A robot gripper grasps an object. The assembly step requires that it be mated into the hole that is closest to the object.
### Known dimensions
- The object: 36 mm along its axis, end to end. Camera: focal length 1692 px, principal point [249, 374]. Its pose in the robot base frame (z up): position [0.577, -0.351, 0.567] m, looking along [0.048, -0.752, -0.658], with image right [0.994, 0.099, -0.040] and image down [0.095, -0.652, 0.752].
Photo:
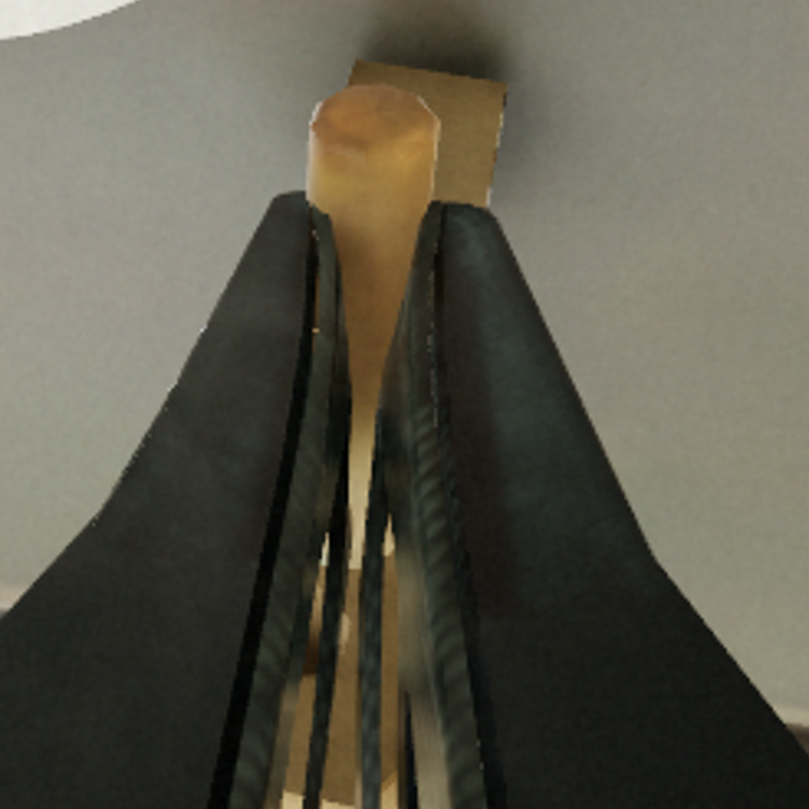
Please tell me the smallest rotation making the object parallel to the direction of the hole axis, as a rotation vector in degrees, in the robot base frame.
[5, 0, -1]

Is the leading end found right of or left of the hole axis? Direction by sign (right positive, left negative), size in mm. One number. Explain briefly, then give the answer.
Leading end at [345, 537], hole at [290, 626]
Gap along the axis ≈ 16.4 mm
Pushed straight in, it lands at [332, 660]
Its miss has a component of 45.1 px right
Scale that way ≈ 12.74 px/mm
Offset = 45.1 / 12.74 = 3.5 mm
So: 3.5

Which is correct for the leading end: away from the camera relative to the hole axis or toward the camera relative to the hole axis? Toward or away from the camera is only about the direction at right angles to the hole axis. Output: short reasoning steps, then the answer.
Leading end at [345, 537], hole at [290, 626]
Gap along the axis ≈ 16.4 mm
Pushed straight in, it lands at [332, 660]
Its miss has a component of 29.7 px toward the camera
Scale that way ≈ 10.89 px/mm
Offset = 29.7 / 10.89 = 2.7 mm
So: Toward

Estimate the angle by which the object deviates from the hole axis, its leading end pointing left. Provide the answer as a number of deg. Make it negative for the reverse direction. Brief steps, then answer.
Leading end at [345, 537]
30 mm back along its center line: [369, 201]
If it were straight, that would be at [375, 231]
The difference has a component of 7.9 px left
At about 17.3 px/mm, that's 7.9 / 17.3 = 0.5 mm
Its rear end leans asin(0.5 / 30) = 1° that way, so its leading end points right
So: -1

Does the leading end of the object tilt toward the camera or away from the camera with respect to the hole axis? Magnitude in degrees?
Toward, 5°

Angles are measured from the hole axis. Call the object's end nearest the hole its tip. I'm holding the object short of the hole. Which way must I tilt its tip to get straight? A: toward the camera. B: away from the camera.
B

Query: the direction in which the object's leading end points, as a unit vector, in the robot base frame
[0.09, -0.99, 0.09]

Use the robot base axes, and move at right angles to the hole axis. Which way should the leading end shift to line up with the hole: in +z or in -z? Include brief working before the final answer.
Move right ≈ -3.5 mm, along [1.00, 0.08, 0.05]
Move away from the camera ≈ 2.7 mm, along [0.05, 0.00, -1.00]
z: -3.5 × 0.05 + 2.7 × -1.0 = -2.9 mm
So: -z

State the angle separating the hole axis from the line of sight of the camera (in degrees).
33°

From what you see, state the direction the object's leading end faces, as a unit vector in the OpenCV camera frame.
[-0.01, 0.72, 0.69]

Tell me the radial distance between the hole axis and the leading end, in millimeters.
4.5 mm
